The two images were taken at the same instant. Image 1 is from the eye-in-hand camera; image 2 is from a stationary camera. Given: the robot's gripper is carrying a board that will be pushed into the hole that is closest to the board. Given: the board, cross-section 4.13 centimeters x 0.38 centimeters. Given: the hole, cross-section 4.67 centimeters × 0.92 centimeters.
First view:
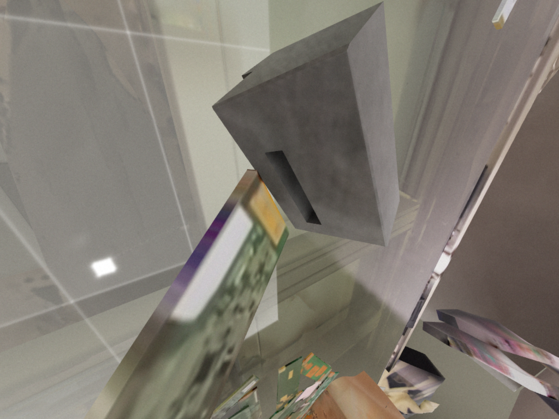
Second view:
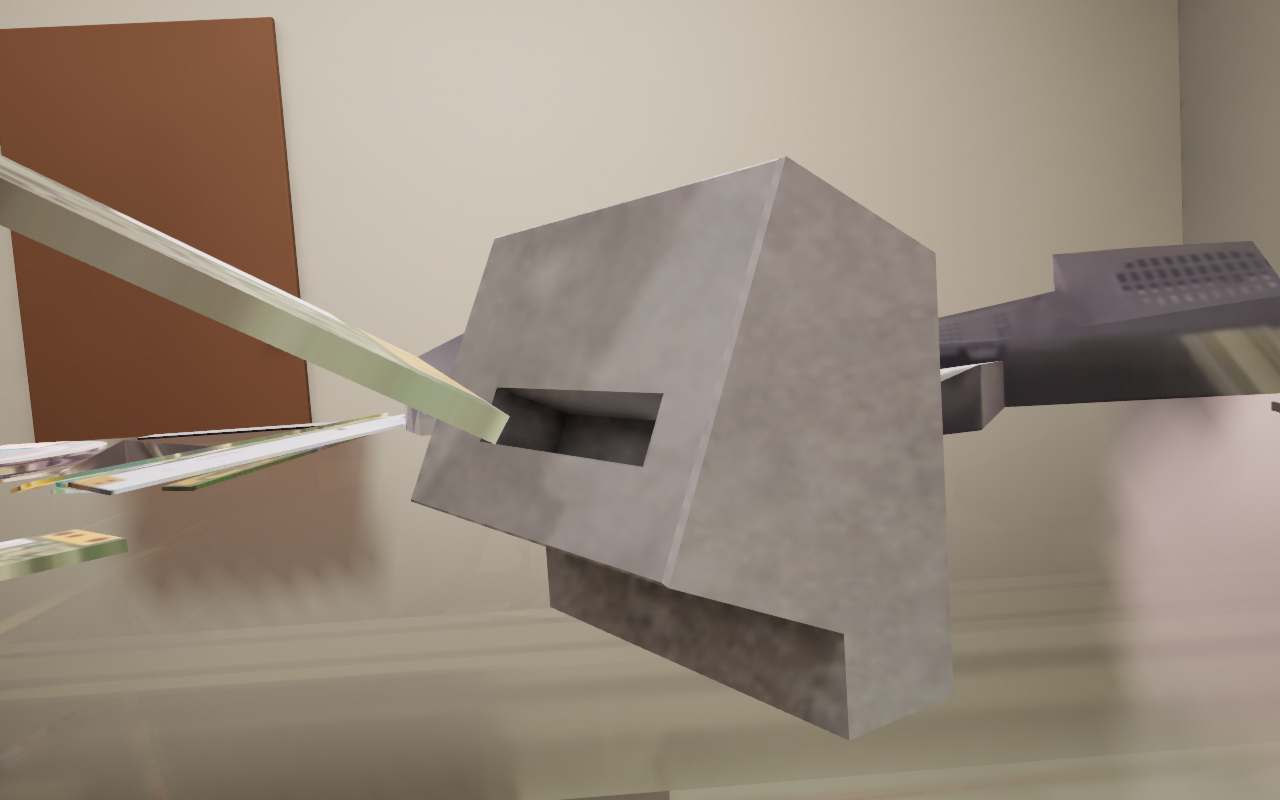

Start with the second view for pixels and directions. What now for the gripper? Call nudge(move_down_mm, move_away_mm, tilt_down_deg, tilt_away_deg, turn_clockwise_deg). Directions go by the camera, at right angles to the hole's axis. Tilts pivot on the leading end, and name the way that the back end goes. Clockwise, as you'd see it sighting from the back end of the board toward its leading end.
nudge(-1.4, -7.5, 5, 2, -12)
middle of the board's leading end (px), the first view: x=273, y=206
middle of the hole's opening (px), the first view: x=296, y=193
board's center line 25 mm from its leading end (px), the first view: x=244, y=263
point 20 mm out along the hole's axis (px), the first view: x=276, y=228
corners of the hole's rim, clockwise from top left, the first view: x=264, y=152, x=282, y=150, x=321, y=224, x=306, y=222
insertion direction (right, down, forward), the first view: [0.47, -0.77, 0.44]
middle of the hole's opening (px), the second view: x=558, y=420
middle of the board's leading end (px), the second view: x=446, y=391
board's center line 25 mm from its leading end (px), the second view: x=274, y=311
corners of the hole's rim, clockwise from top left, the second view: x=496, y=387, x=663, y=393, x=642, y=466, x=479, y=441
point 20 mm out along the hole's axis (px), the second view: x=429, y=374
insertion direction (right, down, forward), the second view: [0.78, 0.31, 0.54]
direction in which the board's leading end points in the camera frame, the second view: [0.73, 0.39, 0.55]
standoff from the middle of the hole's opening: 14.1 mm
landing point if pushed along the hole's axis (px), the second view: x=532, y=421
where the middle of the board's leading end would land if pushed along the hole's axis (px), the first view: x=289, y=181
